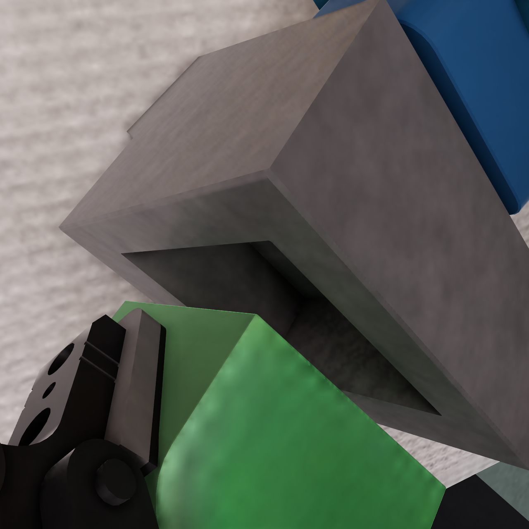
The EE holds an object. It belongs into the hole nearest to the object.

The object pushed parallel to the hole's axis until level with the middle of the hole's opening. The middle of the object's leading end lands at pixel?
(290, 340)

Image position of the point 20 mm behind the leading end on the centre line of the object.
(222, 459)

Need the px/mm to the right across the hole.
4.0

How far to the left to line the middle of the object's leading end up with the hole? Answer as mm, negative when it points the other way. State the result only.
+6.4

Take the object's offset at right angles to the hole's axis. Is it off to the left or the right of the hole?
right

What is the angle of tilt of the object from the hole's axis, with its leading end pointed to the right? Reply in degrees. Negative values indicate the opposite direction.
+2.7

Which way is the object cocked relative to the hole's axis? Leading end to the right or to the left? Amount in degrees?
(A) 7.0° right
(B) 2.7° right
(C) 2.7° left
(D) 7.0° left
B

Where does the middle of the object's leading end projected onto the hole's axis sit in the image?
(244, 369)

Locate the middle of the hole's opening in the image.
(267, 327)

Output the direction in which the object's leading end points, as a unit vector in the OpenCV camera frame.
[0.51, -0.77, 0.38]

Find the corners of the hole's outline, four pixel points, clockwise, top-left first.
(120, 253), (269, 240), (442, 416), (266, 370)

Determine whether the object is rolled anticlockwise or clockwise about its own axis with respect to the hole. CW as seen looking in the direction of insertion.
anticlockwise

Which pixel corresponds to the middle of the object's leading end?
(267, 382)

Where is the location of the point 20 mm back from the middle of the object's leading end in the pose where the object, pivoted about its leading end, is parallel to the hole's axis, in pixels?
(226, 462)

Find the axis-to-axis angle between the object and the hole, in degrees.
2.7°
